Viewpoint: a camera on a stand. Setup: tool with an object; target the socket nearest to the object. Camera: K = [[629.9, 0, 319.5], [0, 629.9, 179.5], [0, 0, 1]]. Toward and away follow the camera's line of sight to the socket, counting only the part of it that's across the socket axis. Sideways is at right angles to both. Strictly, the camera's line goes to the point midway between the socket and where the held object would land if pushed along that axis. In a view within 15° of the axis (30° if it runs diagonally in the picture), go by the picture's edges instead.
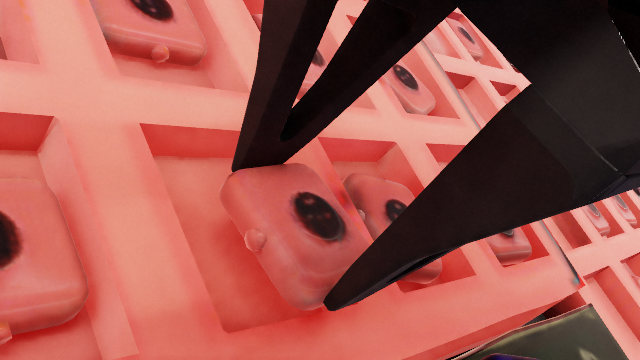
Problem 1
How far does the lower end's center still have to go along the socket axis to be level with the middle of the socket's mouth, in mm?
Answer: 4 mm
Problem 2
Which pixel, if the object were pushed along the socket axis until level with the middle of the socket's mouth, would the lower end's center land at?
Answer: [285, 246]
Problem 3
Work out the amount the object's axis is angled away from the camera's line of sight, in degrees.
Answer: 52°
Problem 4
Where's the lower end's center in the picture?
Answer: [293, 238]
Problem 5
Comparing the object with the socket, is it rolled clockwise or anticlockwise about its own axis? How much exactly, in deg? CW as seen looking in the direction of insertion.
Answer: anticlockwise, 7°
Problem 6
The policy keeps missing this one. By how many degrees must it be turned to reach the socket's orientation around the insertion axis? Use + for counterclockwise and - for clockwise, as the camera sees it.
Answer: -7°
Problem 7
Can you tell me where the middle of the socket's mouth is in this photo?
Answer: [251, 216]
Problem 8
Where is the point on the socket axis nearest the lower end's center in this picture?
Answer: [259, 208]
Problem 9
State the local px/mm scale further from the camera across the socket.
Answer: 2.4
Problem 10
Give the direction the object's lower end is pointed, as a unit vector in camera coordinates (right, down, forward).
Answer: [-0.55, 0.65, 0.53]
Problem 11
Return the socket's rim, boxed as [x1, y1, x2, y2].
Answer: [137, 122, 358, 335]
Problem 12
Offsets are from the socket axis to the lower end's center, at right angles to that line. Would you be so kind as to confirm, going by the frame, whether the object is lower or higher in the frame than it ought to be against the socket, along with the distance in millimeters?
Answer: Lower, 12 mm
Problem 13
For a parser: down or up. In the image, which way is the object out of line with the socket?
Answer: down
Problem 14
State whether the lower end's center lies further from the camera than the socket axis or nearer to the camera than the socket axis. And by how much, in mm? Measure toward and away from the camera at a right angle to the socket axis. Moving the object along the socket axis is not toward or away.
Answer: further, 1 mm
